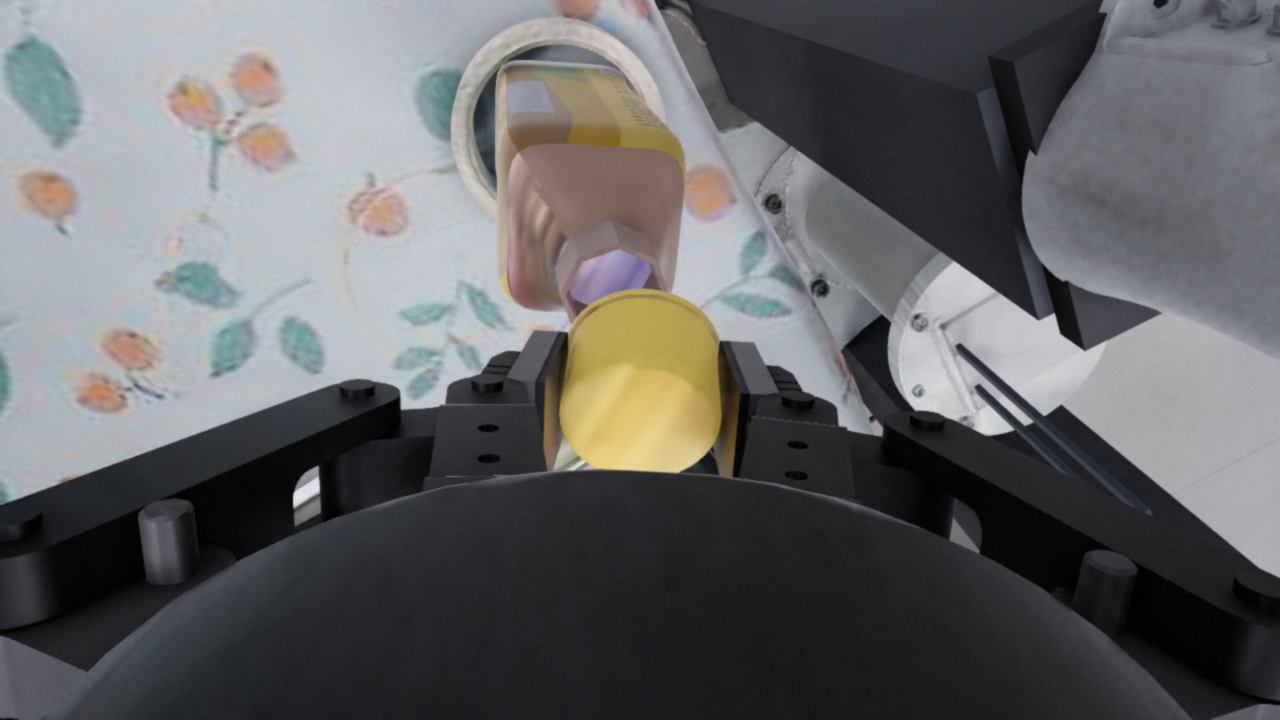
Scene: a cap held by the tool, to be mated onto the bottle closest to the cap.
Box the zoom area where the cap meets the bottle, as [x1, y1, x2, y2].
[520, 210, 790, 480]
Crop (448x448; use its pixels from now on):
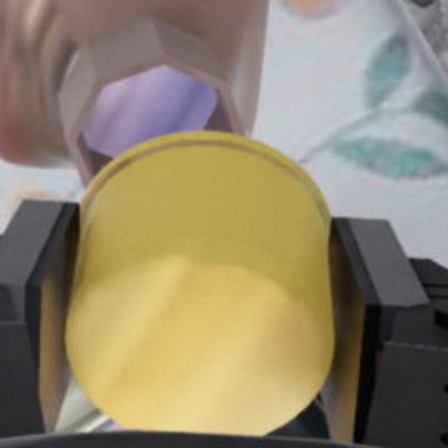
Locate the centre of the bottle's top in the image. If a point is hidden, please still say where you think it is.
[158, 143]
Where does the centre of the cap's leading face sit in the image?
[203, 239]
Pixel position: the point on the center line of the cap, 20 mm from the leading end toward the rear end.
[199, 343]
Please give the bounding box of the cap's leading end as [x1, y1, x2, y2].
[74, 129, 333, 338]
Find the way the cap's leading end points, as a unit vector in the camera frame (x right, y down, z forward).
[0.03, -0.60, 0.80]
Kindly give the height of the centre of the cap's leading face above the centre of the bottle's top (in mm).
32 mm
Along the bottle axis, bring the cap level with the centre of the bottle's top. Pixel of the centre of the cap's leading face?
[170, 142]
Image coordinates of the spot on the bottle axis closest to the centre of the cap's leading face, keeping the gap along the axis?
[190, 240]
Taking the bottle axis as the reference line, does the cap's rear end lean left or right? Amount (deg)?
left, 13 deg
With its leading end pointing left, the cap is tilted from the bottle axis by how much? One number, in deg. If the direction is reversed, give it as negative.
-13
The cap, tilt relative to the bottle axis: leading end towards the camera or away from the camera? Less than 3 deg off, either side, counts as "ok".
towards
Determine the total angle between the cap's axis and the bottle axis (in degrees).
14 deg
